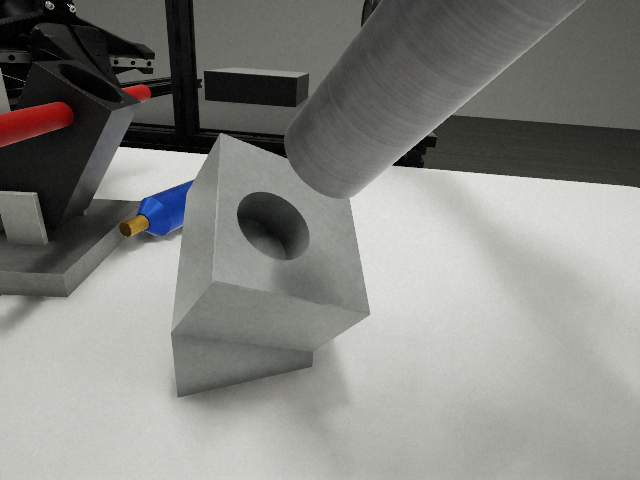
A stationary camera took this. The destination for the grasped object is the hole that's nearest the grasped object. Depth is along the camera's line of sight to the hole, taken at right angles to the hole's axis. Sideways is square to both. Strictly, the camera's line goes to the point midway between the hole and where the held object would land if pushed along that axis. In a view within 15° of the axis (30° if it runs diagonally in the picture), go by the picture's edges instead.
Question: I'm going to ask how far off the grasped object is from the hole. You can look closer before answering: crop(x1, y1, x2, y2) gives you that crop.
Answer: crop(110, 0, 470, 360)
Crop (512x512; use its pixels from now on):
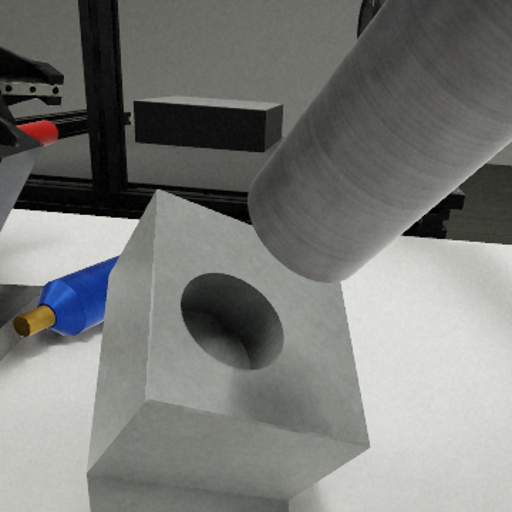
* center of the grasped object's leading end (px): [305, 226]
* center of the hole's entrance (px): [234, 319]
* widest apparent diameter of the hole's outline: 117 px
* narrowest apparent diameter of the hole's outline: 80 px
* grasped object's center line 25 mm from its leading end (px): [379, 147]
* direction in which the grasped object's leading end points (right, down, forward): [-0.51, 0.41, 0.76]
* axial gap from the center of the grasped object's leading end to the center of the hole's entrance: 35.3 mm
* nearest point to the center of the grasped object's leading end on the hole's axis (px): [314, 227]
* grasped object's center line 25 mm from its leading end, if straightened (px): [382, 135]
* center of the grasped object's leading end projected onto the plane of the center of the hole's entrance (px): [226, 320]

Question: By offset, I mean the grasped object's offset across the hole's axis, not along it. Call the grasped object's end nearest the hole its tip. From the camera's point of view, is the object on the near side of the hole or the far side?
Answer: The near side.

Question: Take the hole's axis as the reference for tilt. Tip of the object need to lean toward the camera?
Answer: Yes

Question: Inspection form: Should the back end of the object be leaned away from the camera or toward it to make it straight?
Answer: The back end should be leaned 8.6° away from the camera.
